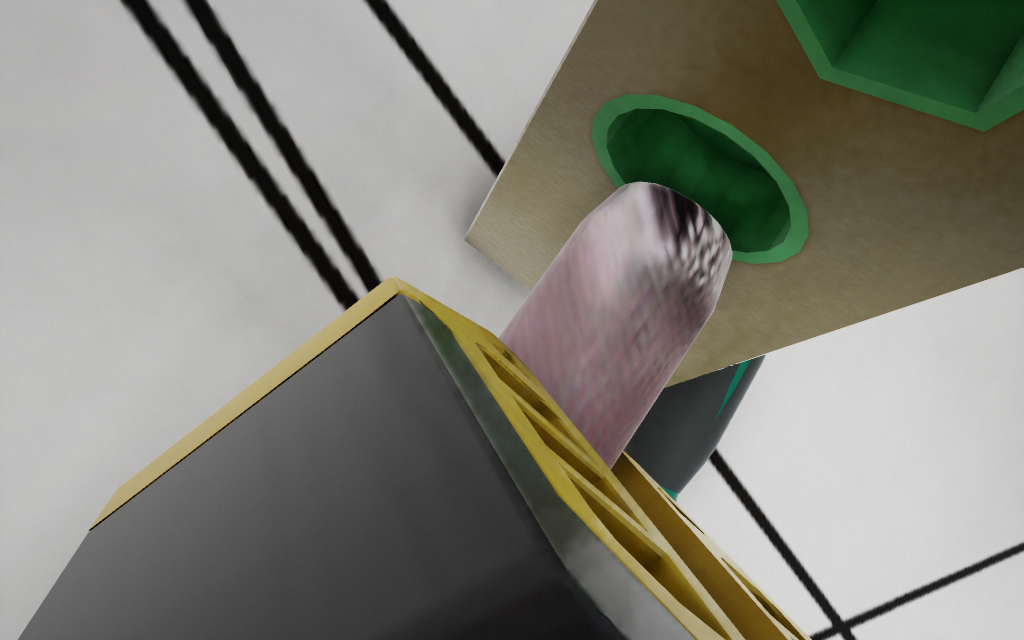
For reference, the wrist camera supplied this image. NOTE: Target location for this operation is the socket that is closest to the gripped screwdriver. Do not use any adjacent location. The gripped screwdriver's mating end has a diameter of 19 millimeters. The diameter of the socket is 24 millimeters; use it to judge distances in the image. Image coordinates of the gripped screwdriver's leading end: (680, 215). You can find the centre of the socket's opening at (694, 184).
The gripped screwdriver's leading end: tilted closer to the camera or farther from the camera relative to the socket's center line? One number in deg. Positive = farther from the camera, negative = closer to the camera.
-1.6
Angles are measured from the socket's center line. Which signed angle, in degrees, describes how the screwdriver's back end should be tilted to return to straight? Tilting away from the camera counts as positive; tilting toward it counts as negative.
-1.6°
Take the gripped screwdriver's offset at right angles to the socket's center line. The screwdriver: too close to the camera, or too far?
Too far
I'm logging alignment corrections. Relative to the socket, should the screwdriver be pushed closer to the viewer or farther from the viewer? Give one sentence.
It should be pushed closer to the viewer.
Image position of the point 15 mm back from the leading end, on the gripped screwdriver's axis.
(615, 312)
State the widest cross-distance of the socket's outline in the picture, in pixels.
208
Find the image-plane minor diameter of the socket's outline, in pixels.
104
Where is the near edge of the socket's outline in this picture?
(727, 136)
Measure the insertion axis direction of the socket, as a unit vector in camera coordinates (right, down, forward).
[0.56, -0.78, 0.27]
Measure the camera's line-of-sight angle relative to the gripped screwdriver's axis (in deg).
64.5
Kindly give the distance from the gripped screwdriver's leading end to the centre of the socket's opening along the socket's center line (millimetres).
1
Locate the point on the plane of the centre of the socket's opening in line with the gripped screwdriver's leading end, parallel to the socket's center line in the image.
(685, 209)
